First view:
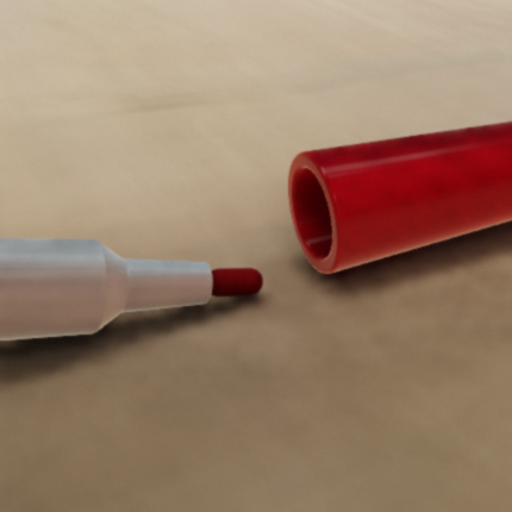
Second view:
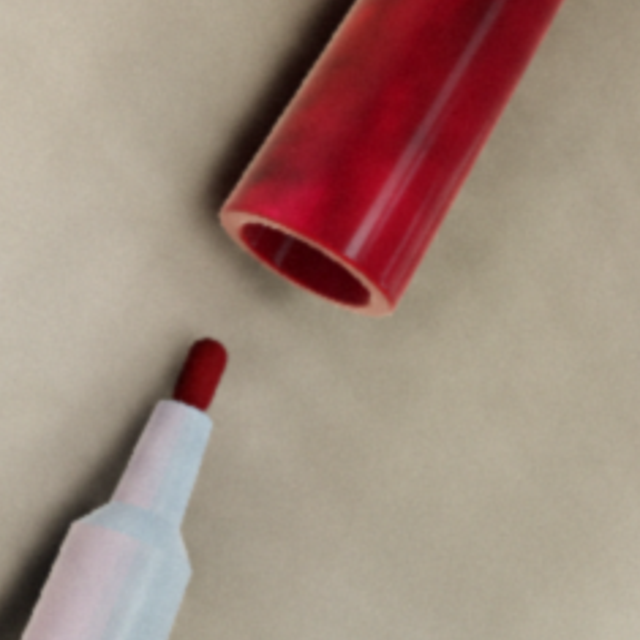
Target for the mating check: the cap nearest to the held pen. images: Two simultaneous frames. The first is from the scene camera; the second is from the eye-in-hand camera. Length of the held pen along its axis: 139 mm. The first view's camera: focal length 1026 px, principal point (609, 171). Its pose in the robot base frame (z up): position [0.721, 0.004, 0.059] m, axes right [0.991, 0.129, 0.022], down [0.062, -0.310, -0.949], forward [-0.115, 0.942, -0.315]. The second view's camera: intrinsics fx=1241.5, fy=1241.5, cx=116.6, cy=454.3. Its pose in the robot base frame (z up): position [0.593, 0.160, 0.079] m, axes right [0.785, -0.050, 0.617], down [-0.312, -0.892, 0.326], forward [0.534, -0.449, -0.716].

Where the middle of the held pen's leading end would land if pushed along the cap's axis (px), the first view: (322, 265)
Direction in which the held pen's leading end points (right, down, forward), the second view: [0.37, -0.90, 0.22]
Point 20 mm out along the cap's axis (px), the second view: (182, 469)
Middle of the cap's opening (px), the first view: (311, 213)
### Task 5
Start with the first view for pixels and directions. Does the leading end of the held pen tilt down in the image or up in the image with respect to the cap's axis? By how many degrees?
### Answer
Down, 12.4°
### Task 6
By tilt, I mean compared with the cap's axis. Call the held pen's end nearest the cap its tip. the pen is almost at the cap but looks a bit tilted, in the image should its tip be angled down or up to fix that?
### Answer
its tip should be angled up.
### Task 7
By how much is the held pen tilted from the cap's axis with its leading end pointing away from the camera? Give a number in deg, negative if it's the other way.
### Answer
4.6
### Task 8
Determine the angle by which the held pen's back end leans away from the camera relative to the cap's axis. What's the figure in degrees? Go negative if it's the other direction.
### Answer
-4.6
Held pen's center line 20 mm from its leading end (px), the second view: (131, 548)
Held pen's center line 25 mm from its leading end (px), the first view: (45, 287)
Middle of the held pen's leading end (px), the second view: (214, 341)
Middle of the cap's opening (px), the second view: (304, 265)
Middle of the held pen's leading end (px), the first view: (261, 281)
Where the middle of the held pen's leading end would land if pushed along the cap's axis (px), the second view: (262, 261)
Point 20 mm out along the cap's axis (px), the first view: (155, 247)
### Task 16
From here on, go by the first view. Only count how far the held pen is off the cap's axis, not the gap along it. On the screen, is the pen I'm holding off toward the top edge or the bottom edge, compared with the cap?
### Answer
bottom
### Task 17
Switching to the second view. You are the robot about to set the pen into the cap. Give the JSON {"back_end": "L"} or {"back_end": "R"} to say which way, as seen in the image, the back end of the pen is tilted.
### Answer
{"back_end": "R"}
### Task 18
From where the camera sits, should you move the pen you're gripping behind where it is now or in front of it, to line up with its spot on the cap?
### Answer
In front
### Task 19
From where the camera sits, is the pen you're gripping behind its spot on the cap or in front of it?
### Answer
Behind
